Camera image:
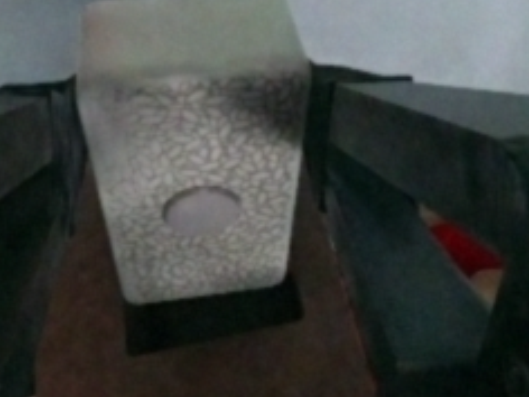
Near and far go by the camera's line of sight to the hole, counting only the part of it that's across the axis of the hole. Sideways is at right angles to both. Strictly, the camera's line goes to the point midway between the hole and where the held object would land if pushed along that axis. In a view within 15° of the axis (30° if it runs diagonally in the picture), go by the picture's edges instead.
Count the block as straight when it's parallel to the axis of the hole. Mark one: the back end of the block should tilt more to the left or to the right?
left

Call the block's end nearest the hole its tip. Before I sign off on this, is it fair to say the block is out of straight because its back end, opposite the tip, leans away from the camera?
Yes

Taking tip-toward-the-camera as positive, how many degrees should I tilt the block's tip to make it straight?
-1.9 degrees

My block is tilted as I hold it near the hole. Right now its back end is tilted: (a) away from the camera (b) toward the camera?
a

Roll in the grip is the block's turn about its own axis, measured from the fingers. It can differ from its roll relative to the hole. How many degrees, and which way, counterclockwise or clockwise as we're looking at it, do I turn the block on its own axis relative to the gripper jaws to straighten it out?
5.0 degrees clockwise

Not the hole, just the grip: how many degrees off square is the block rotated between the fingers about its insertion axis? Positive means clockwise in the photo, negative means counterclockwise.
-5.0°

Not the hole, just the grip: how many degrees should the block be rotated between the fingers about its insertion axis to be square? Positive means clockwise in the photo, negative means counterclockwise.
5.0°

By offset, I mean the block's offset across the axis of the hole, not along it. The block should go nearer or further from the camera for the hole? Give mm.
Nearer, 6 mm.

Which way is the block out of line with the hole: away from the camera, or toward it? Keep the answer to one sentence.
It is out of line away from the camera.
